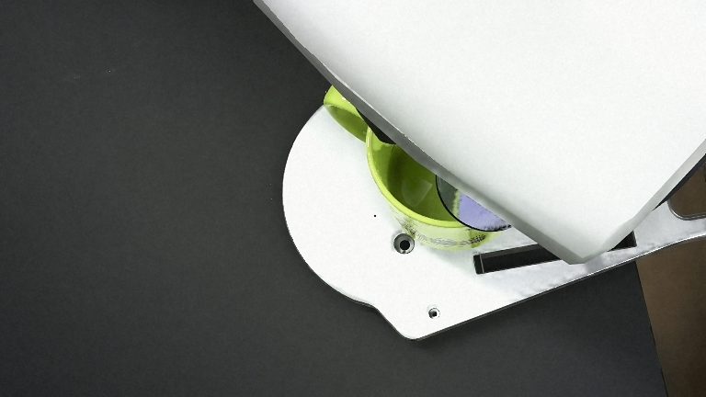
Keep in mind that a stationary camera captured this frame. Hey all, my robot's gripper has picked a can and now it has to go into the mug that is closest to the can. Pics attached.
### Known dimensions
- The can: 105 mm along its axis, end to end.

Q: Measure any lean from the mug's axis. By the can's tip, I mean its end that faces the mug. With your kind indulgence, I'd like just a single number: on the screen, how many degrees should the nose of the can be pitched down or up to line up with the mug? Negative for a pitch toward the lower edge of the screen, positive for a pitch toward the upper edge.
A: -4°
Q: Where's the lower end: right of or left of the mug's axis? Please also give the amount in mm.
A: 17.3 mm right
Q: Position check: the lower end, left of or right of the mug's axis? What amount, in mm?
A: 17.3 mm right
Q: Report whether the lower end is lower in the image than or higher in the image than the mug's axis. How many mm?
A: 19.9 mm lower
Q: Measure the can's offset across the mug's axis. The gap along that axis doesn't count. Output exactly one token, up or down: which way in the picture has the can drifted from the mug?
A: down
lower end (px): [488, 178]
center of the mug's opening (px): [451, 141]
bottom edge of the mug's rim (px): [453, 221]
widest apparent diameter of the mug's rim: 163 px
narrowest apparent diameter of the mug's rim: 156 px
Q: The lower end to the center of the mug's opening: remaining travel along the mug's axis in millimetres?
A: Can't tell exactly from nearly end-on: roughly 0 to 17 mm. A side view would settle it.
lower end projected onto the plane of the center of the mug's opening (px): [488, 180]
